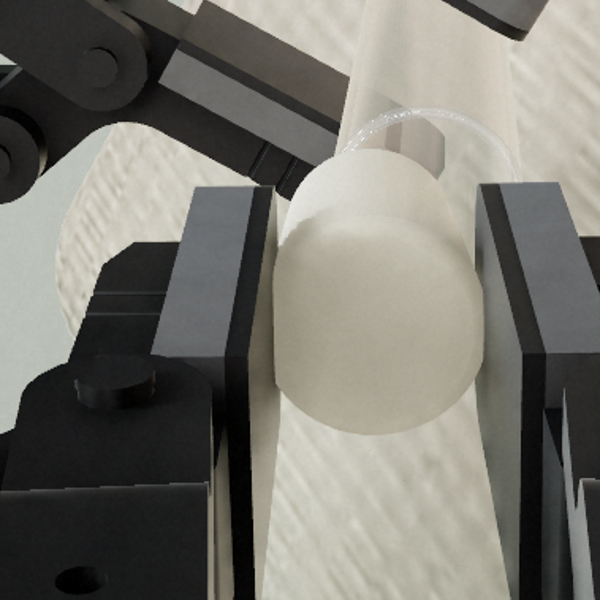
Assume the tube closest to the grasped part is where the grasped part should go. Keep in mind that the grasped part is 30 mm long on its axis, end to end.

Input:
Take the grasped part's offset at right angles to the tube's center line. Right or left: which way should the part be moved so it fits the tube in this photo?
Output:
right
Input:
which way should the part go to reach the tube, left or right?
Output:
right
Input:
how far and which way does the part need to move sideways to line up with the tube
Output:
5.3 mm right
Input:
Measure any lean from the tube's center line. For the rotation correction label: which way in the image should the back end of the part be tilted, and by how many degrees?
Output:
Left, 3°
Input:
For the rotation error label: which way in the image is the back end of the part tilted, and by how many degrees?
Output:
Right, 3°
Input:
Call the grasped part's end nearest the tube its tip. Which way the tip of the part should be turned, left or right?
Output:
It should be turned to the right.
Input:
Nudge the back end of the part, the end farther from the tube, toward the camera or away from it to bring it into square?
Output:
Away from it
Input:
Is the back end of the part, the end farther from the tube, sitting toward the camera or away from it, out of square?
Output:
Toward the camera
